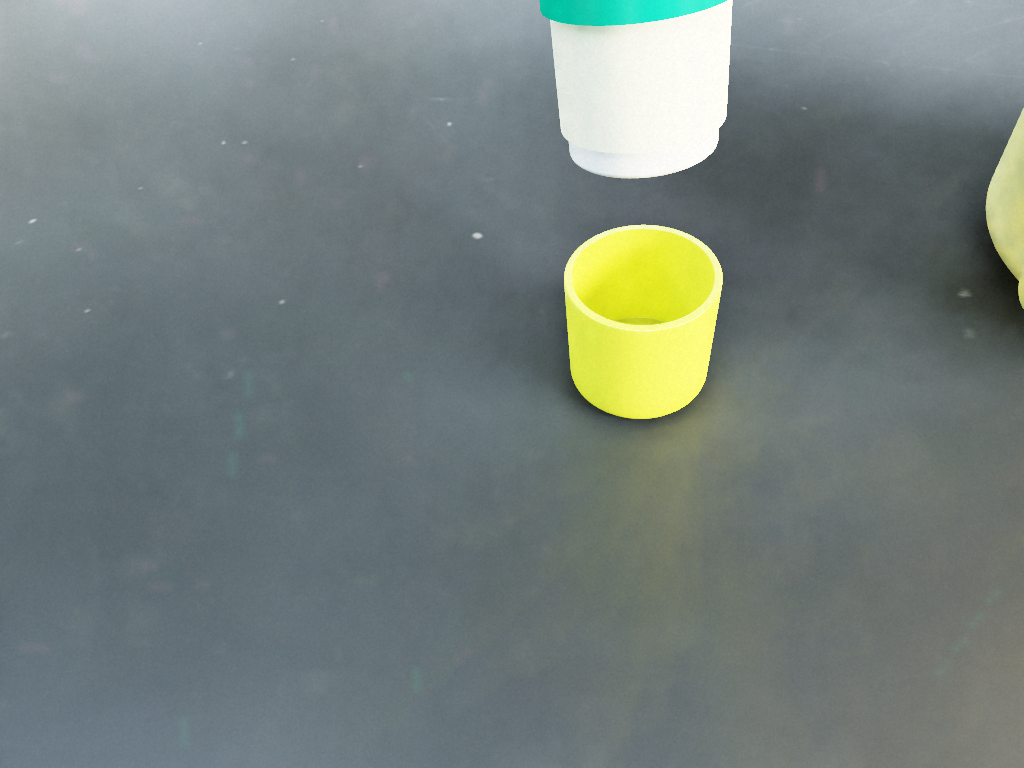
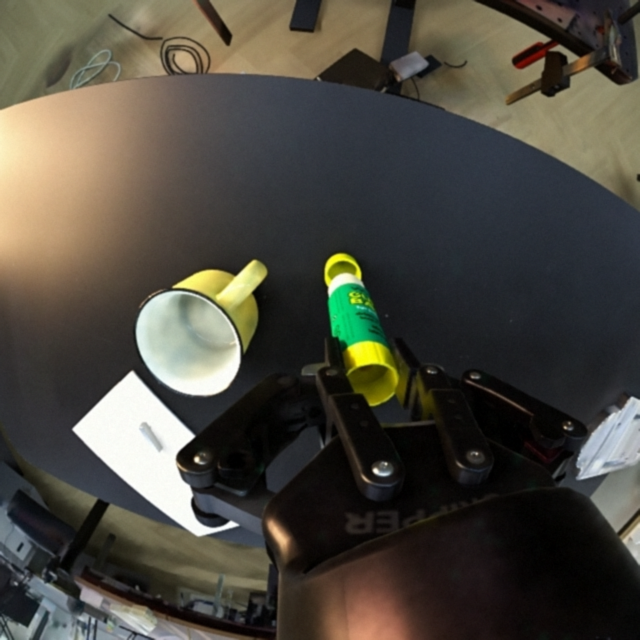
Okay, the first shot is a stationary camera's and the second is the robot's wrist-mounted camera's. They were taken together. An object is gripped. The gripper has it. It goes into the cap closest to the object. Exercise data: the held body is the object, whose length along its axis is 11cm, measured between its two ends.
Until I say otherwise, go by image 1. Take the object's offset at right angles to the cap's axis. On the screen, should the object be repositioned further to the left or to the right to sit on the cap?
It should be repositioned further to the right.
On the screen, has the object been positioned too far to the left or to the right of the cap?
It has been positioned too far to the left.
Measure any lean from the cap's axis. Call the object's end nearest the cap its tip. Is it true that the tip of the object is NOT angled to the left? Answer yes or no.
yes
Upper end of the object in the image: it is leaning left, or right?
left
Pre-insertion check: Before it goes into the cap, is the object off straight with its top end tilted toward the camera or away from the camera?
Its top end is tilted 9.6° away from the camera.
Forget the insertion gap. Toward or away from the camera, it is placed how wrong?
Too far away from the camera
